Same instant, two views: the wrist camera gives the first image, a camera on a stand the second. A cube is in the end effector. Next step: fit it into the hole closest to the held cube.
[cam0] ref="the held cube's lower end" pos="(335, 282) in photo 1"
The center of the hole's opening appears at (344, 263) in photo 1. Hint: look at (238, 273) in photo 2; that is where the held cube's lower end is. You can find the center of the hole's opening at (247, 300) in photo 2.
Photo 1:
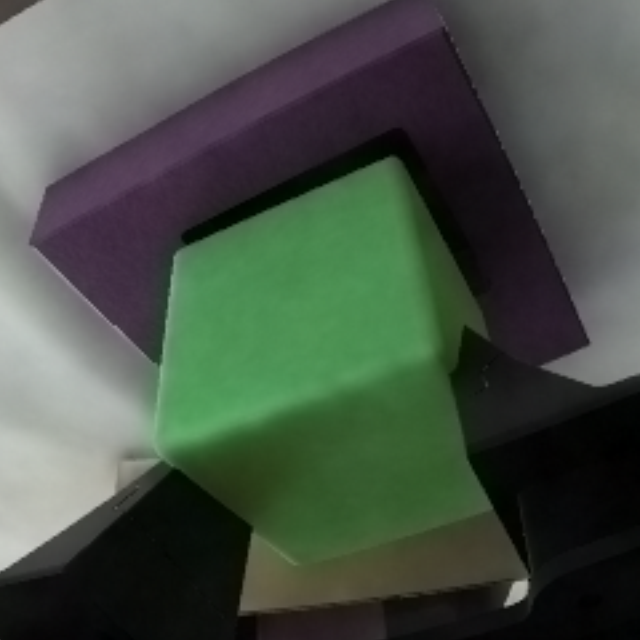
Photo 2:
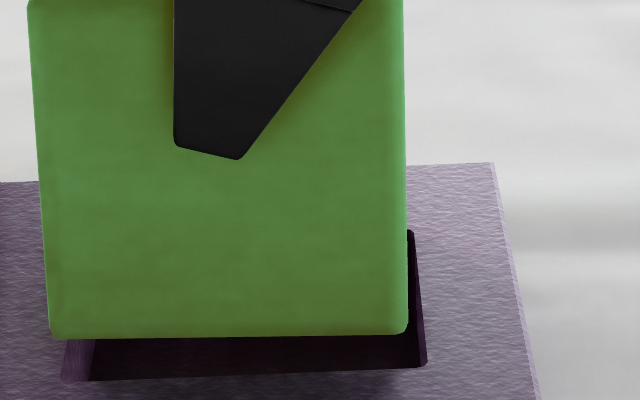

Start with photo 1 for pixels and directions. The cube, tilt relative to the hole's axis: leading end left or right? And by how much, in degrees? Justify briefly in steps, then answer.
Leading end at (335, 282)
50 mm back along its center line: (351, 443)
If it were straight, that would be at (356, 444)
The difference has a component of 4.6 px left
At about 4.73 px/mm, that's 4.6 / 4.73 = 1.0 mm
Its tail end leans asin(1.0 / 50) = 1° that way, so its leading end points right
Answer: Right, 1°

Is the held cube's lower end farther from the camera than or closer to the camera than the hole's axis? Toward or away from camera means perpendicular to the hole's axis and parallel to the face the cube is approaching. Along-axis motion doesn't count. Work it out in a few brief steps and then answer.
Photo 1: leading end at (335, 282), hole at (344, 263)
Photo 2: leading end at (238, 273), hole at (247, 300)
Let g be the gap along the axis, d the offset away from photo 1's camera, and s the offset to the right in photo 1
s ≈ -2.9 mm
In photo 1 it looks 4.5 mm out along the axis: 0.68 g + 0.74 d + 0.01 s = 4.5
In photo 2 it looks -1.3 mm across the axis (right is positive): -0.91 d - 0.42 s = -1.3
Solving: g = 3.6 mm, d = 2.8 mm
Answer: Farther

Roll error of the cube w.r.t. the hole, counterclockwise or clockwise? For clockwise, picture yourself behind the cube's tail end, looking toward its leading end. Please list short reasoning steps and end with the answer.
Across its leading end, its midline runs from (235, 323) to (443, 238)
Matched to the hole, that would run from (237, 325) to (442, 236)
So it's rolled about 2° clockwise
Answer: Clockwise

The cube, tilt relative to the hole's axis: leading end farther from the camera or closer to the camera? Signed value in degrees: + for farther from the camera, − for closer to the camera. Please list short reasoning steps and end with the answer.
Leading end at (335, 282)
50 mm back along its center line: (351, 443)
If it were straight, that would be at (356, 444)
The difference has a component of 1.2 px closer to the camera
At about 2.65 px/mm, that's 1.2 / 2.65 = 0.5 mm
Its tail end leans asin(0.5 / 50) = 1° that way, so its leading end points farther from the camera
Answer: 1

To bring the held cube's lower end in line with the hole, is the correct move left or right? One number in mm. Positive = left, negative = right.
-2.9

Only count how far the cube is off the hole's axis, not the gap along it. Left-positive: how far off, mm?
2.9 mm
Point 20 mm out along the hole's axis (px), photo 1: (352, 320)
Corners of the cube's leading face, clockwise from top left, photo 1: (173, 249), (396, 150), (481, 311), (289, 384)
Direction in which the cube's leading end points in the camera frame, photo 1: [-0.08, -0.64, 0.76]
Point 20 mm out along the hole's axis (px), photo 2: (241, 194)
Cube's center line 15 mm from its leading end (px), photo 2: (235, 194)
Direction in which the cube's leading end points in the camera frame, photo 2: [0.03, 0.94, 0.35]
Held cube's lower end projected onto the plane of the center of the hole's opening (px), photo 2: (239, 292)
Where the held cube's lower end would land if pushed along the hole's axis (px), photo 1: (334, 273)

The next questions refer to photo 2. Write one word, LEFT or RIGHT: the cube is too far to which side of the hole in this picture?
LEFT

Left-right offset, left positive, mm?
1.3 mm

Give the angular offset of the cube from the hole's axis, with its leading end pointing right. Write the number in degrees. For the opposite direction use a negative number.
-1

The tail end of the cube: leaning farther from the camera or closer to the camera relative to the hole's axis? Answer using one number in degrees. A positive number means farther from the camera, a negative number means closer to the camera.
1
